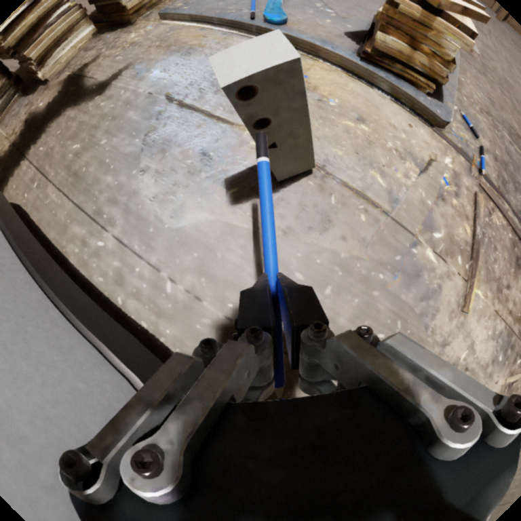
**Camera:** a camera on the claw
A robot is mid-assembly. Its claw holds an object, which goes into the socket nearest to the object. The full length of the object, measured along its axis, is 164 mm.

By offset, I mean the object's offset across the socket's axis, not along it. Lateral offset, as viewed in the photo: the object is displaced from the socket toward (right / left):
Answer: Left
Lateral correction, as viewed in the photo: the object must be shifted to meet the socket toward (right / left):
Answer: Right
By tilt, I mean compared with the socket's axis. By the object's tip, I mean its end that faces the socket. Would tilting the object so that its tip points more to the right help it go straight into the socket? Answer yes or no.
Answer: no
